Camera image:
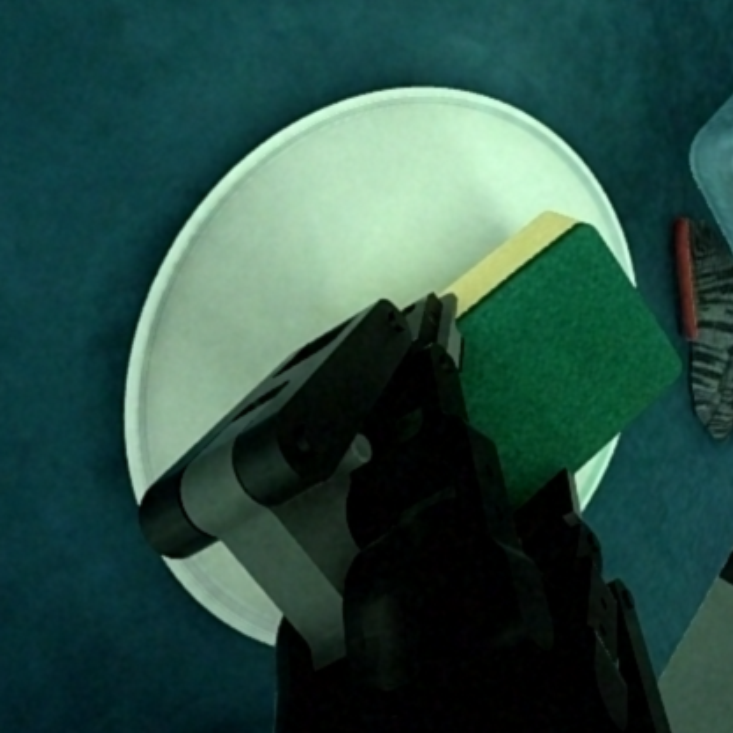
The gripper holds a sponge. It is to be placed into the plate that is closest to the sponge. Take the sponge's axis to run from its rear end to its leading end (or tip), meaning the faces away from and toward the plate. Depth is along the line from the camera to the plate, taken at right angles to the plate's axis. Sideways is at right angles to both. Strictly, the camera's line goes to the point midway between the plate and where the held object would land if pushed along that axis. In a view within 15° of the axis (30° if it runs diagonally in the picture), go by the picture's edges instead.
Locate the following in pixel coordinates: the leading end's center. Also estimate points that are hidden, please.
[482, 373]
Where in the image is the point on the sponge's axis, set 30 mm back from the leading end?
[512, 408]
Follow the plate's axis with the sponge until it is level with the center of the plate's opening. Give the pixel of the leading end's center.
[454, 362]
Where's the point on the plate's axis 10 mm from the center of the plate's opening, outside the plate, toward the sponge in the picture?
[471, 374]
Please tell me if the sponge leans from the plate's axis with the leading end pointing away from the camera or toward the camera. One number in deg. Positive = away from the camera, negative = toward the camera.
13
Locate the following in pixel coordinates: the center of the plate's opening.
[456, 368]
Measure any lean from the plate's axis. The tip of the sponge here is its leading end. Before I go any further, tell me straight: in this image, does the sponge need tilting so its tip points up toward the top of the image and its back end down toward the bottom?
No
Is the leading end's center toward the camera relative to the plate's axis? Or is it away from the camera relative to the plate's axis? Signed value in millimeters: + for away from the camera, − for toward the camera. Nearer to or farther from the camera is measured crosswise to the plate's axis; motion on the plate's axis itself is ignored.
-2
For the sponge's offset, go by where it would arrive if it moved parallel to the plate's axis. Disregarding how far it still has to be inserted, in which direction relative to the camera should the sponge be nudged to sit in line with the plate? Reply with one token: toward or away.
away
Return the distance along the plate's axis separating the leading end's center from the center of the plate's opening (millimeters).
18 mm
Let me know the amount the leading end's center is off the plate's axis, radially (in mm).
3 mm
